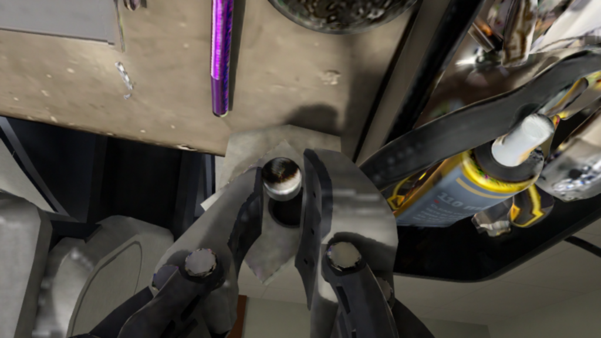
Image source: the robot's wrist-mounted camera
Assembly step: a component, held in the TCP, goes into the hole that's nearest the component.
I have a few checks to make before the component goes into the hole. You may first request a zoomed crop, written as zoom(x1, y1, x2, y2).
zoom(210, 150, 310, 250)
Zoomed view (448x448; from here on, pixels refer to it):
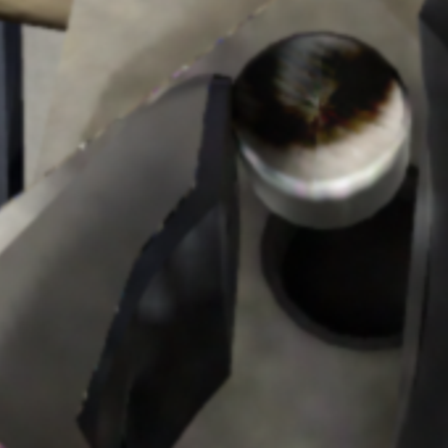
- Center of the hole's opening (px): (368, 250)
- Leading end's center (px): (326, 155)
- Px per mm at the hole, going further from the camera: 9.9
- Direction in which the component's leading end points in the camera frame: [-0.03, 0.28, 0.96]
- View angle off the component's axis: 14°
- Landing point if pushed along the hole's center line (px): (335, 205)
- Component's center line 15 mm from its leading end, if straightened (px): (315, 98)
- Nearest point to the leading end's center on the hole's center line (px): (362, 205)

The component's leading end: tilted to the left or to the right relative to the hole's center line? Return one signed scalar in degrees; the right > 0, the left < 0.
-1

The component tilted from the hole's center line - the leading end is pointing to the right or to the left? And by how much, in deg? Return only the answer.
Left, 1°

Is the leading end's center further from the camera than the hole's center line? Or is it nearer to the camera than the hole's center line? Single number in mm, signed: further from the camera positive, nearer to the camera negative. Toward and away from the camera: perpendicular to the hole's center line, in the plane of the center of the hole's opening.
5.1

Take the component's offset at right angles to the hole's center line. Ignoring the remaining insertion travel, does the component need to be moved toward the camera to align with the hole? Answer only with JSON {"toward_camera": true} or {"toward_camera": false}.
{"toward_camera": true}

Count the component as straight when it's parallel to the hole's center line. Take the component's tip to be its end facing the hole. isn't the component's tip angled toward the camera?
no
